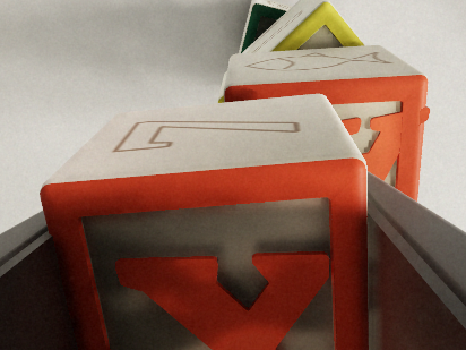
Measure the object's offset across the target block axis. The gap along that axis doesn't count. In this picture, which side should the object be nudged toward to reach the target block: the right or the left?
It should be nudged toward the right.

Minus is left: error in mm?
-14.9 mm

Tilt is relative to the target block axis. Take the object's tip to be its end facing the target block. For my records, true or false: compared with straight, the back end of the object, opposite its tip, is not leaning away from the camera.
True

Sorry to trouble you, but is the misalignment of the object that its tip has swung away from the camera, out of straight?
Yes

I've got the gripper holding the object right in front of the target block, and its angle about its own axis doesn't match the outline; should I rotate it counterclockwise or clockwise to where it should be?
Rotate it 3° clockwise.

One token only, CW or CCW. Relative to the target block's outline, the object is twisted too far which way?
CCW

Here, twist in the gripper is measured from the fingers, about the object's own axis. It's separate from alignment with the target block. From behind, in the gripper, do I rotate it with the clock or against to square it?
with

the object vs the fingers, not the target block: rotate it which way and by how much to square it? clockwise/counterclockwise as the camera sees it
clockwise, 2°

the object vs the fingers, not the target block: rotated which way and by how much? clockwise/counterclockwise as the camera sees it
counterclockwise, 2°
